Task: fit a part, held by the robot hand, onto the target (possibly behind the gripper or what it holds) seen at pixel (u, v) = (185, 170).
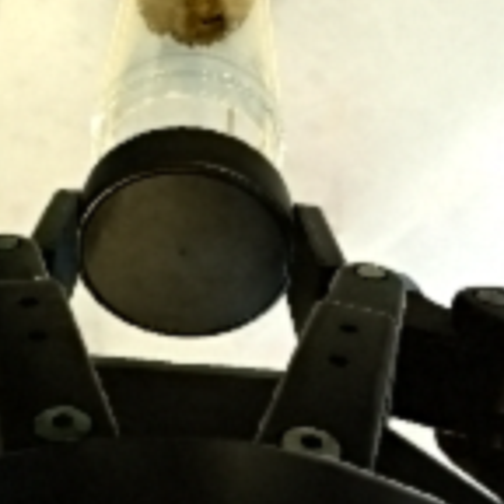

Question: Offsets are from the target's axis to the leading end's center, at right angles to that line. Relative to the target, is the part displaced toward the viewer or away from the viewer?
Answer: Away from the viewer
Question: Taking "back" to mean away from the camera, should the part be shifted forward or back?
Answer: forward
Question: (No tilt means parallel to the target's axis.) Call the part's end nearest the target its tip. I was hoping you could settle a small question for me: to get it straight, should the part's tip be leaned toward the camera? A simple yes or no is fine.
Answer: Yes
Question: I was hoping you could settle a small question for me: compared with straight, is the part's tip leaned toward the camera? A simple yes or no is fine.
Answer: No
